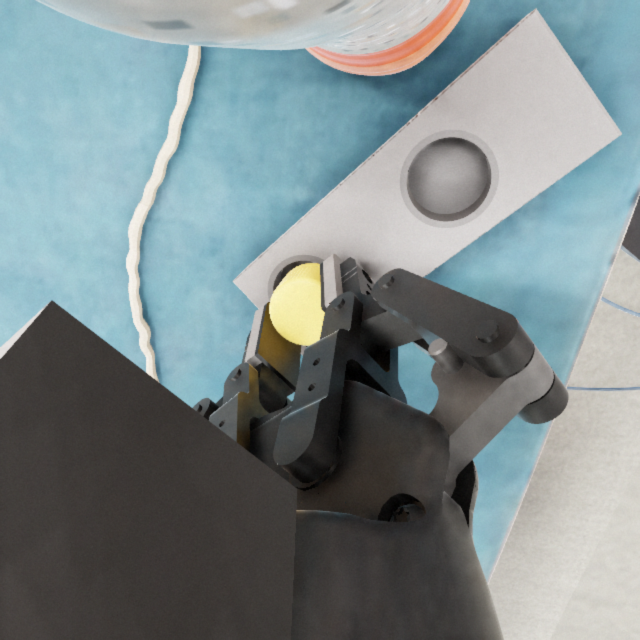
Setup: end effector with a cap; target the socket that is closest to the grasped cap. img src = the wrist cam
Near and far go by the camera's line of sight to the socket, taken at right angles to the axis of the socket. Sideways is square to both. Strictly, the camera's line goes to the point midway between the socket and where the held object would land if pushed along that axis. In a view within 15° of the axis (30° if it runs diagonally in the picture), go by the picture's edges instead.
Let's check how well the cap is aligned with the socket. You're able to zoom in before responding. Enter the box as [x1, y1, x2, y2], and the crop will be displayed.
[240, 240, 380, 380]
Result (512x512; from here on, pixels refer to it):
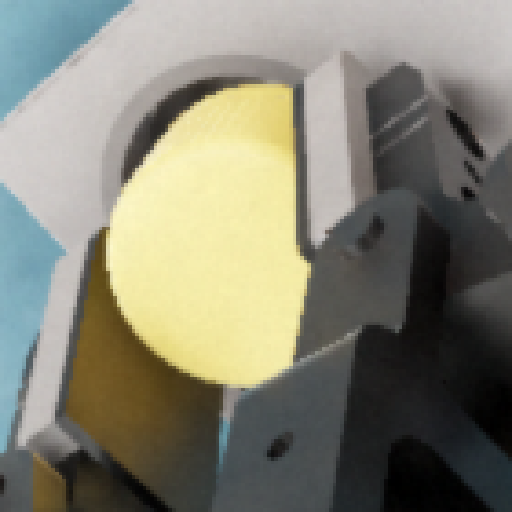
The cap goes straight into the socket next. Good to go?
Not yet. Swing the cap's tail end 4 degrees away from the viewer, pivoting on its leading end. Move the cap 3.0 mm to the left and 2.0 mm away from the viewer. Then push it straight in.
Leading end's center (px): (269, 207)
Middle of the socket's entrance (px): (244, 198)
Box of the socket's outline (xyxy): [121, 75, 371, 313]
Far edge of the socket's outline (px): (188, 295)
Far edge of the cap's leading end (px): (211, 306)
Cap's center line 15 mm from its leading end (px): (243, 251)
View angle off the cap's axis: 21 degrees
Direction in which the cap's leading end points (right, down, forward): [0.17, -0.36, 0.92]
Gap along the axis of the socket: 3.0 mm
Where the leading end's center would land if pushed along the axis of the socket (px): (274, 197)
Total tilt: 4 degrees
